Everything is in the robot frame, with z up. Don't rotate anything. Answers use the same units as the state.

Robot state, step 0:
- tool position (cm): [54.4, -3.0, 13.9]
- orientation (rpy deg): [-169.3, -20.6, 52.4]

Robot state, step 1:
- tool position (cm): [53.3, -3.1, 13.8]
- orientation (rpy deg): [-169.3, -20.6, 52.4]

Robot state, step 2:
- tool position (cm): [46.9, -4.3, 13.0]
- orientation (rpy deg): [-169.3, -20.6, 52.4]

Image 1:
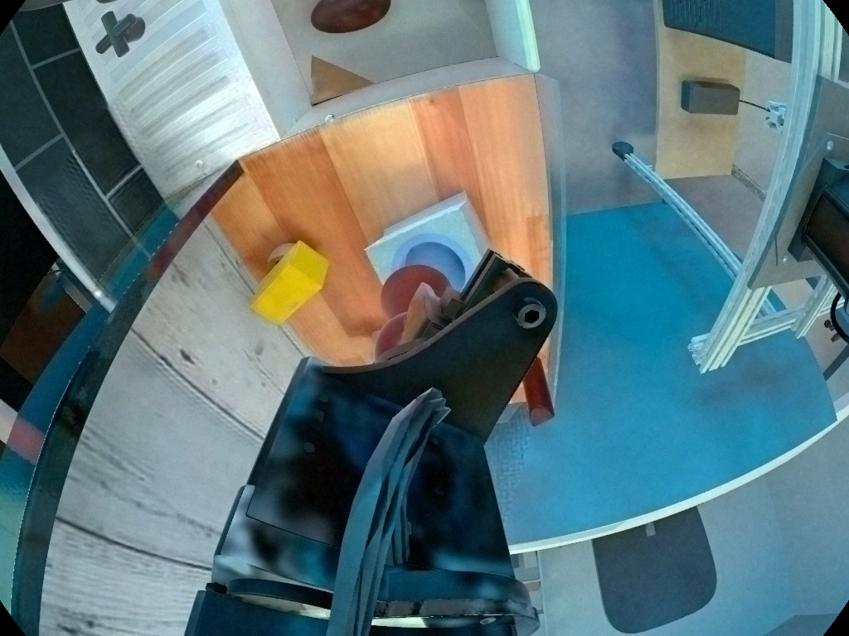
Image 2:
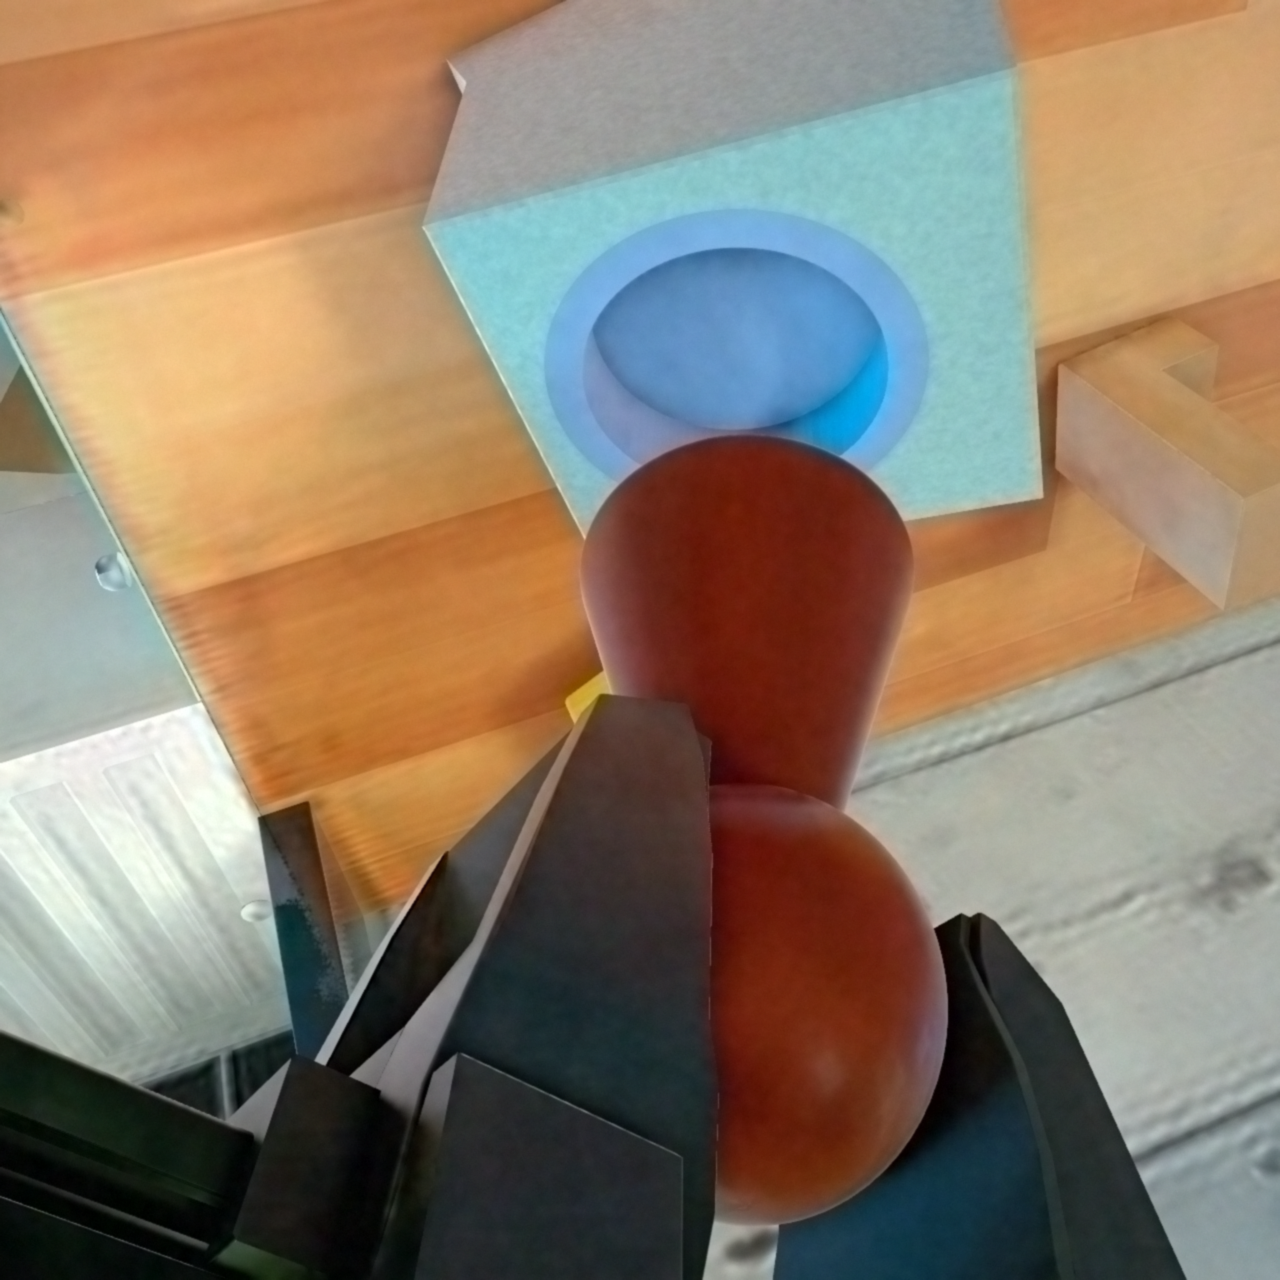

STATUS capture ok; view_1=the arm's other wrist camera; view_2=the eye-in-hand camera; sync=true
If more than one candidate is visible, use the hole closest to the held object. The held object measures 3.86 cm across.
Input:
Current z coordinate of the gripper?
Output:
13.0
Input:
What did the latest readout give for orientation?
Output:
[-169.3, -20.6, 52.4]
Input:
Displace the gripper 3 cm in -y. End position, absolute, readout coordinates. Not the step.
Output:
[46.9, -7.3, 13.0]
